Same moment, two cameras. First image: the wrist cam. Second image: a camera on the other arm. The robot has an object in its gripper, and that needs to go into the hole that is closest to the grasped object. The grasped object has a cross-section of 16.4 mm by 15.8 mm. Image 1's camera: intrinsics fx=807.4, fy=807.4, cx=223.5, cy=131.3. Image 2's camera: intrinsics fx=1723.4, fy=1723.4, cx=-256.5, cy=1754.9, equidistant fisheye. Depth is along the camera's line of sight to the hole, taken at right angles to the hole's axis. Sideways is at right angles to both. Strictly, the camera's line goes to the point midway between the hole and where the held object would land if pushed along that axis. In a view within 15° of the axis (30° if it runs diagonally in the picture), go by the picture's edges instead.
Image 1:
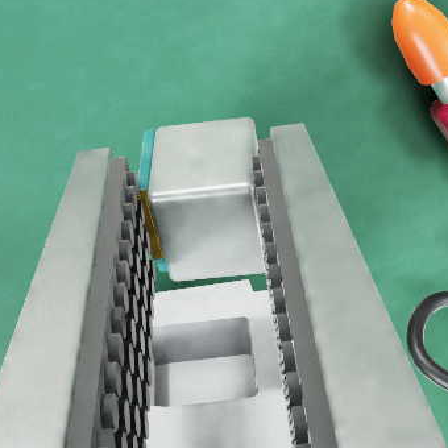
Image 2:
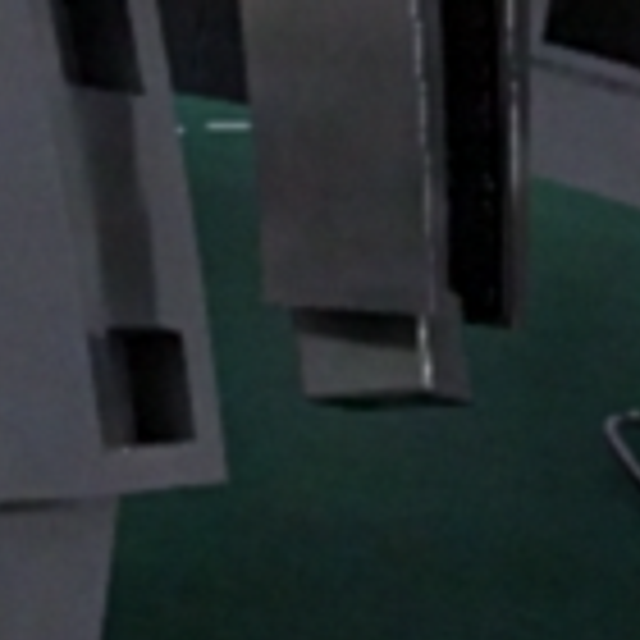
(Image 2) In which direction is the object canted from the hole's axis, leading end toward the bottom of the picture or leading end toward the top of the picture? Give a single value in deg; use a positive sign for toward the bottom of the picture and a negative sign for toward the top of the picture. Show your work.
Leading end at (322, 351)
10 mm back along its center line: (394, 345)
If it were straight, that would be at (392, 350)
The difference has a component of 5.1 px toward the top of the picture
At about 7.44 px/mm, that's 5.1 / 7.44 = 0.7 mm
Its tail end leans asin(0.7 / 10) = 4° that way, so its leading end points toward the bottom of the picture
Answer: 4
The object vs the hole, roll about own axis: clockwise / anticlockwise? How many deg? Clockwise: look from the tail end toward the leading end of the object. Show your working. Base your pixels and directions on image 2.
Across its leading end, its midline runs from (313, 295) to (329, 408)
Matched to the hole, that would run from (311, 295) to (332, 408)
So it's rolled about 5° clockwise
Answer: clockwise, 5°
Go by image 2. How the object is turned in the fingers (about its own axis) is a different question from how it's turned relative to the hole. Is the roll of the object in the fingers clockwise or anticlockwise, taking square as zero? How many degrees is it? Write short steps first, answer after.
Across its leading end, its midline runs from (313, 295) to (329, 408)
Square in the fingers, that would run from (311, 295) to (331, 408)
So it's rolled about 5° clockwise
Answer: clockwise, 5°
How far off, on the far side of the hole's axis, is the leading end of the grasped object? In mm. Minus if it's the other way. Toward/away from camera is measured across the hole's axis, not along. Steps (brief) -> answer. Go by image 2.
Image 2: leading end at (322, 351), hole at (153, 386)
Image 1: leading end at (215, 241), hole at (199, 360)
Let g be the gap along the axis, d the offset away from image 2's camera, and s the offset downward in image 2
s ≈ -3.9 mm
In image 2 it looks 22.0 mm out along the axis: 0.83 g + 0.56 d = 22.0
In image 1 it looks 4.9 mm across the axis (right is positive): -1.0 d + 0.04 s = 4.9
Solving: g = 29.9 mm, d = -5.1 mm
Answer: -5.1
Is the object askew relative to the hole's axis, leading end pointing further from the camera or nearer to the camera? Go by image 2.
nearer
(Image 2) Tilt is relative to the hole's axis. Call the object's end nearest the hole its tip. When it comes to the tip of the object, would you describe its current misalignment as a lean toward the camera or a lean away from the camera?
Toward
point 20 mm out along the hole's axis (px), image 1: (187, 276)
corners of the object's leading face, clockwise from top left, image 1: (166, 210), (267, 200), (270, 275), (158, 285)
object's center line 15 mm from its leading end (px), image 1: (198, 166)
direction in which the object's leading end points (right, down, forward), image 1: [0.15, 0.78, 0.60]
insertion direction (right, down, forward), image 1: [0.08, 0.83, 0.55]
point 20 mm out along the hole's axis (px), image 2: (278, 380)
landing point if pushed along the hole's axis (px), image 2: (128, 362)
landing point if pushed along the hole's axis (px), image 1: (231, 373)
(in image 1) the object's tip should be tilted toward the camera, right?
yes
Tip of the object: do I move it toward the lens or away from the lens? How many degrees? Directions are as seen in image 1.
Toward the lens, 4°
